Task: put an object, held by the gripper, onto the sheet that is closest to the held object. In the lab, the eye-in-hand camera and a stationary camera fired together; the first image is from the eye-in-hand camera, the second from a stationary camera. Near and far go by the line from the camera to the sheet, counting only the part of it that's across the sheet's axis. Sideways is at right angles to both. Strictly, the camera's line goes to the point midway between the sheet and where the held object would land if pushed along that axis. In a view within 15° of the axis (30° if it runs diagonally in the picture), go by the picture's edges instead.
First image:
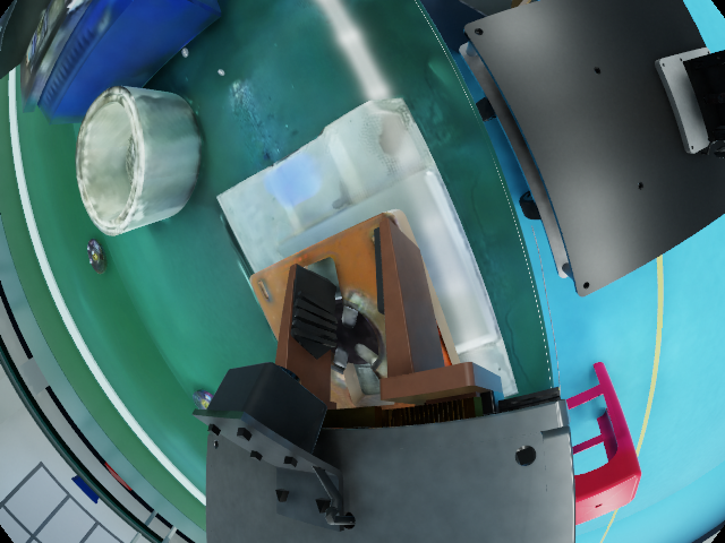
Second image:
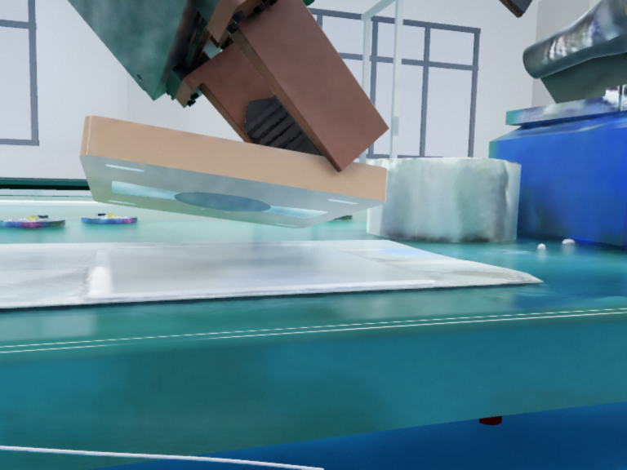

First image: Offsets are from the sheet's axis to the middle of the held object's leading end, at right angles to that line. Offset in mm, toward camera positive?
-6.5 mm
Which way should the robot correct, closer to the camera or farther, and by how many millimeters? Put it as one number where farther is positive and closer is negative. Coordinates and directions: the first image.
-6.5 mm
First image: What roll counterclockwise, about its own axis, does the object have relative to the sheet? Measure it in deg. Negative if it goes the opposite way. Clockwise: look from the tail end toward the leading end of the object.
-1
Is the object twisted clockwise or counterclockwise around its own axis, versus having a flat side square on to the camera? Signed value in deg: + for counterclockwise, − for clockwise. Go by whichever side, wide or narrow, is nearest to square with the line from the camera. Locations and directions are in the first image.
-26
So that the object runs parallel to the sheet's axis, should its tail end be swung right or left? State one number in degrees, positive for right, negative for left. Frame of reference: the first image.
13
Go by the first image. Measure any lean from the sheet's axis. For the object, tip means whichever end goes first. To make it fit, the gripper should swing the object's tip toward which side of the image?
Left
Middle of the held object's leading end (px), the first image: (356, 330)
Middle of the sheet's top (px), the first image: (369, 303)
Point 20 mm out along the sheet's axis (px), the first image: (363, 318)
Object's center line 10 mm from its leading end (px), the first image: (348, 338)
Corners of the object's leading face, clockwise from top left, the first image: (260, 269), (401, 206), (471, 395), (327, 407)
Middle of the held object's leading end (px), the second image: (221, 202)
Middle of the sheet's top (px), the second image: (232, 258)
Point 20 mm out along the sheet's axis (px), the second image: (232, 212)
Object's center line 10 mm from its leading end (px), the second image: (224, 179)
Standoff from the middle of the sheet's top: 24.0 mm
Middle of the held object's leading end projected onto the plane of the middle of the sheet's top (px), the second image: (221, 257)
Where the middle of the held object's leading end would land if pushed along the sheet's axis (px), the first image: (365, 311)
